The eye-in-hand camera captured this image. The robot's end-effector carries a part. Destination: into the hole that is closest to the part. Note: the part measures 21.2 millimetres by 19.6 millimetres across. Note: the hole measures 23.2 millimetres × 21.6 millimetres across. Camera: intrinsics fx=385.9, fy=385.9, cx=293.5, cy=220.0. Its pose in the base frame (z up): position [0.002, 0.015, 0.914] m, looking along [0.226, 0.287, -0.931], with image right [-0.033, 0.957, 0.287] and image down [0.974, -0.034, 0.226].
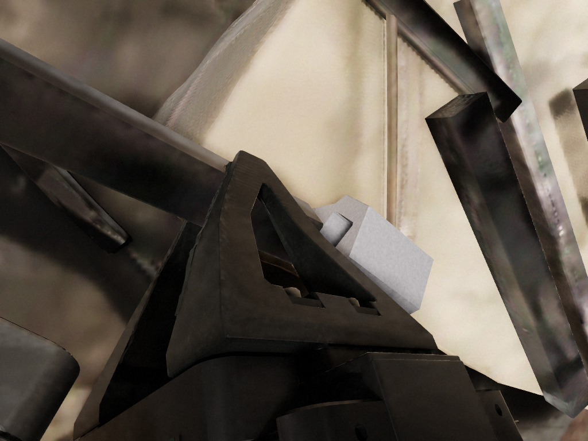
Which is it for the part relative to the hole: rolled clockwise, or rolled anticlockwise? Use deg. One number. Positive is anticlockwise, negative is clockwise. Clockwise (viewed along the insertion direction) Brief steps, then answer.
Across its leading end, its midline runs from (286,252) to (315,213)
Matched to the hole, that would run from (288,254) to (313,211)
So it's rolled about 10° clockwise
Answer: -10

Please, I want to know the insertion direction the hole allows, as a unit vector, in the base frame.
[0.60, 0.80, 0.00]

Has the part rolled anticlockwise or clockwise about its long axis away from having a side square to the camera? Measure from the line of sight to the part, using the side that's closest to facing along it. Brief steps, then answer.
Across its leading end, its midline runs from (286,252) to (315,213)
Square to the camera, that would run from (289,256) to (311,210)
So it's rolled about 19° clockwise
Answer: clockwise

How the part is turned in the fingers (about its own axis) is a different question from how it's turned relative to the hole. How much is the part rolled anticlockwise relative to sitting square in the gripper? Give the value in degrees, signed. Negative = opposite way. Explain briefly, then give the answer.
Across its leading end, its midline runs from (286,252) to (315,213)
Square in the fingers, that would run from (284,245) to (317,219)
So it's rolled about 23° anticlockwise
Answer: 23

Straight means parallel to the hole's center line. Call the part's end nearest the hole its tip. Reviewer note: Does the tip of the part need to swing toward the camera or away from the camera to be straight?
The tip needs to swing 10° toward the camera.

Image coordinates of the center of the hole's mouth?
(327,237)

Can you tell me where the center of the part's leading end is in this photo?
(300,233)

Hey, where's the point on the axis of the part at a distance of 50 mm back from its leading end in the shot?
(192,181)

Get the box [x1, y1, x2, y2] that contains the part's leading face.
[280, 202, 324, 266]

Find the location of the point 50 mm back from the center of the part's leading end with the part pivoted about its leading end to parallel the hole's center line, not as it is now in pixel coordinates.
(200,159)
